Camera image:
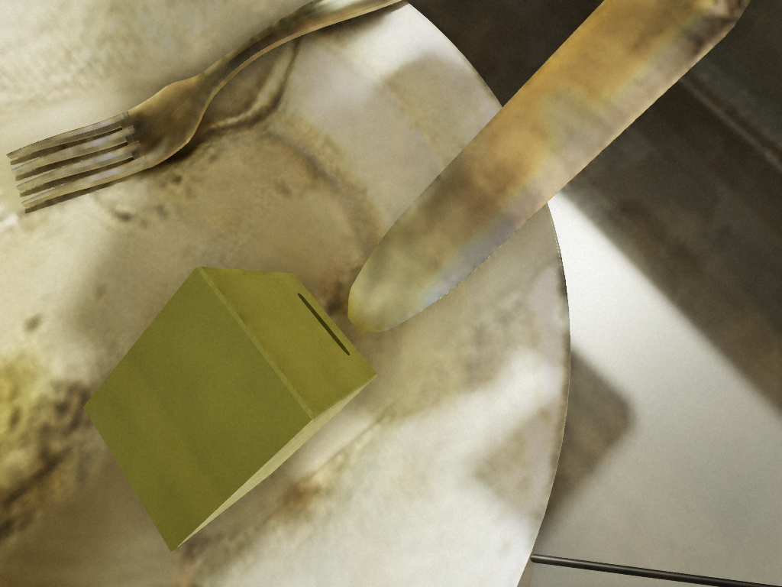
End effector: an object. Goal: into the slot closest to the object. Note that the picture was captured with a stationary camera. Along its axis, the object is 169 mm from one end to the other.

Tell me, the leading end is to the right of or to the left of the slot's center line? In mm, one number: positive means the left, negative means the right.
-4.7
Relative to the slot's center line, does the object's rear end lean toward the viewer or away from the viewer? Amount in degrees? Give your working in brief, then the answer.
If it were straight, the object would be seen about 69° from end-on
It's seen about 68° from end-on
Its rear end leans 69 - 68 = 1° toward the viewer, so its leading end points away from the viewer
Answer: toward, 1°
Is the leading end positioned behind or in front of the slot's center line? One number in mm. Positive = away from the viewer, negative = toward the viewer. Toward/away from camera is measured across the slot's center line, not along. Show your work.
Leading end at (353, 323), slot at (323, 323)
Gap along the axis ≈ 7.0 mm
Pushed straight in, it lands at (331, 345)
Its miss has a component of 10.1 px toward the viewer
Scale that way ≈ 1.96 px/mm
Offset = 10.1 / 1.96 = 5.2 mm
Answer: -5.2
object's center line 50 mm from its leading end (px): (545, 137)
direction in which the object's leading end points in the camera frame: [-0.70, 0.67, 0.25]
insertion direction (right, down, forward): [-0.69, 0.68, 0.23]
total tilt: 1°
